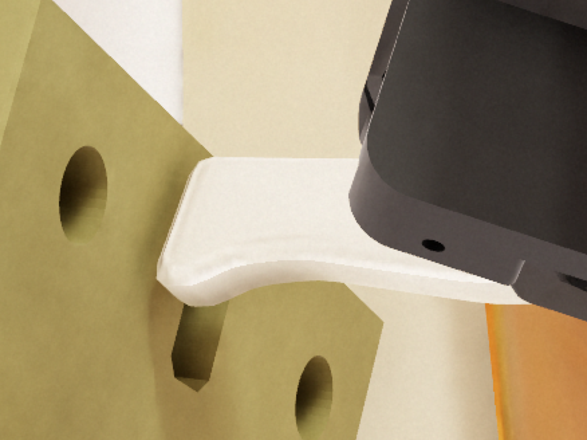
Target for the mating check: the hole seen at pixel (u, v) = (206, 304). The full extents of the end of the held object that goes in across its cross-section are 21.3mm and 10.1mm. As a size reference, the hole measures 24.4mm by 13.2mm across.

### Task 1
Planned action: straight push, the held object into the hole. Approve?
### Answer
No. Tilt the held object's back end 3° toward the bottom of the picture and 6° further from the camera, pivoting on its leading end. Twist it 10° anticlockwise, as seen from its back end. Move the held object 10 mm toward the bottom of the picture and 13 mm further from the camera. Then guide it straight in.
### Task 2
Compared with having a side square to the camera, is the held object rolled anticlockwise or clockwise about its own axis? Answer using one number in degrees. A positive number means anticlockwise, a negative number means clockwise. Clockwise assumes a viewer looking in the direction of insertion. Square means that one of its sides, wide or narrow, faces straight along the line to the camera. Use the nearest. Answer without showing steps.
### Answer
-30
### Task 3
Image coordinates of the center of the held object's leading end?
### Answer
(183, 229)
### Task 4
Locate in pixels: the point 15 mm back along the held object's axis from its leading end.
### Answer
(277, 233)
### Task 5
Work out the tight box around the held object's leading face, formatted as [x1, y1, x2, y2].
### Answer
[149, 162, 216, 297]
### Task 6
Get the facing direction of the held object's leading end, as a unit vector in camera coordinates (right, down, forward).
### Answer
[-0.87, -0.02, 0.49]
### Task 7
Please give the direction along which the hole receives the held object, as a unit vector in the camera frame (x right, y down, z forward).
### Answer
[-0.91, -0.08, 0.40]
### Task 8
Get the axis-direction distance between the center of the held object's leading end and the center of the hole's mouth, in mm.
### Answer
2 mm
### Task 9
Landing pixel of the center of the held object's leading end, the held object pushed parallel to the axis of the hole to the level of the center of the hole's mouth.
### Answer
(172, 228)
